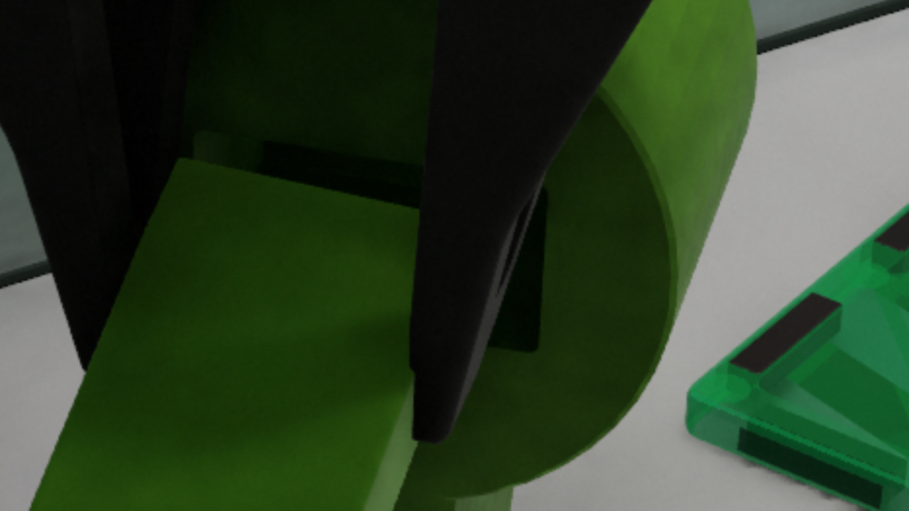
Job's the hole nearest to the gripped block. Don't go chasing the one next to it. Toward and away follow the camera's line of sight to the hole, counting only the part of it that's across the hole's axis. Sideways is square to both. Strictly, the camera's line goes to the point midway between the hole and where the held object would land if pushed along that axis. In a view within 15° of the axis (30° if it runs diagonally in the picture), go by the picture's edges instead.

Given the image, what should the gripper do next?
Tilt the gripped block's rear end 5 deg toward the camera, pivoting on its leading end. Roll it 3 deg counterclockwise, as seen from its rear end. Shift the gripped block 4.4 mm right and 3.4 mm away from the camera. Then push it straight in.
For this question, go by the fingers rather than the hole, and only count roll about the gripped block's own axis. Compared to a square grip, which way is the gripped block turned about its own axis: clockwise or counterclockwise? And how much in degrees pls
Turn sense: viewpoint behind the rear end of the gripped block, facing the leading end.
clockwise, 1 deg
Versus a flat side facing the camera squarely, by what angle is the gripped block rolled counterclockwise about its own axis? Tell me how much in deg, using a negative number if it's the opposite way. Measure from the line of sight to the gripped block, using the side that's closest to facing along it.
16
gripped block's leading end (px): [318, 242]
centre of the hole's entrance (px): [366, 242]
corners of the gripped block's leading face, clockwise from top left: [174, 152], [472, 217], [460, 332], [168, 267]
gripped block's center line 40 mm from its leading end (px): [203, 491]
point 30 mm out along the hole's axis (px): [289, 402]
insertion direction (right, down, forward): [0.22, -0.51, 0.84]
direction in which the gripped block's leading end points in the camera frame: [0.23, -0.57, 0.79]
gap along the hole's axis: 8.6 mm
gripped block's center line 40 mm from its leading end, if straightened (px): [207, 463]
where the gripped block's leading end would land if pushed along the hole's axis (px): [340, 199]
